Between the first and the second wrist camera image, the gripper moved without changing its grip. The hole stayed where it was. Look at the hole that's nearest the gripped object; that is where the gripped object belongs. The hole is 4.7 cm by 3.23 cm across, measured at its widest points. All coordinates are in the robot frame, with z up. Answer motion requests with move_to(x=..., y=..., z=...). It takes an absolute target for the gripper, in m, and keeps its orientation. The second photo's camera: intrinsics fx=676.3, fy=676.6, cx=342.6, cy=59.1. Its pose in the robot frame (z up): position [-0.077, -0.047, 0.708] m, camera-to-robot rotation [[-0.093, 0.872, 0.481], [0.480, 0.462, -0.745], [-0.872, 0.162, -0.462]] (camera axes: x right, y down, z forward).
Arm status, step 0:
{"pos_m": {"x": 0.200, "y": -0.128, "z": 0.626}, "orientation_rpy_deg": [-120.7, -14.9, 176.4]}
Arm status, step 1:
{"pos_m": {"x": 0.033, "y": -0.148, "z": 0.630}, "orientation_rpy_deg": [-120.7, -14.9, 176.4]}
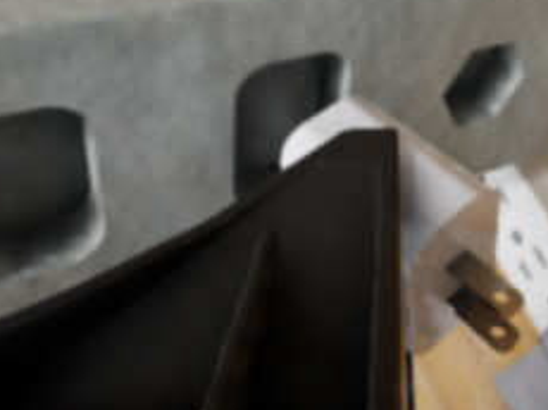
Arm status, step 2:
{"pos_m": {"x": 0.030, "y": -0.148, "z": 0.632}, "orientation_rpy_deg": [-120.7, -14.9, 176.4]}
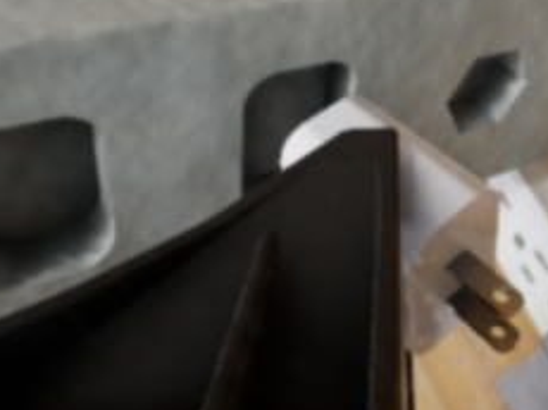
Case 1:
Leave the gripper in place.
move_to(x=0.030, y=-0.148, z=0.632)

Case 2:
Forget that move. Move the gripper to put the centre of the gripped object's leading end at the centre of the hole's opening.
move_to(x=0.031, y=-0.164, z=0.633)

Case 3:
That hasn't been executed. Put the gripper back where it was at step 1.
move_to(x=0.033, y=-0.148, z=0.630)
